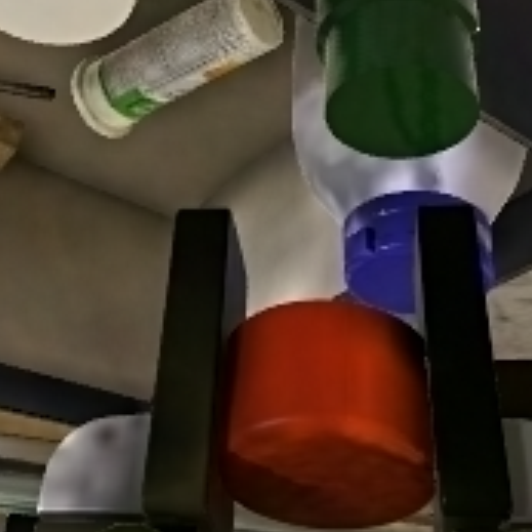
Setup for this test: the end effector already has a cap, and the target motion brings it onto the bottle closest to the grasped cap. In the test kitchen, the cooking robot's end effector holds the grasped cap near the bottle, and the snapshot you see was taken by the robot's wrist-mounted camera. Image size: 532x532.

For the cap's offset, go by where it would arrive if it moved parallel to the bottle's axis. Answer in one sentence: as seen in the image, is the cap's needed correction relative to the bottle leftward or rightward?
Its needed correction is rightward.

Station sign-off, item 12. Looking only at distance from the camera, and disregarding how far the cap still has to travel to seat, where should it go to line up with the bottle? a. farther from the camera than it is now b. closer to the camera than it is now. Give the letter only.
b

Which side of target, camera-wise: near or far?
Far.

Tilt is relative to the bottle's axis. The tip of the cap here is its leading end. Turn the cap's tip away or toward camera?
toward
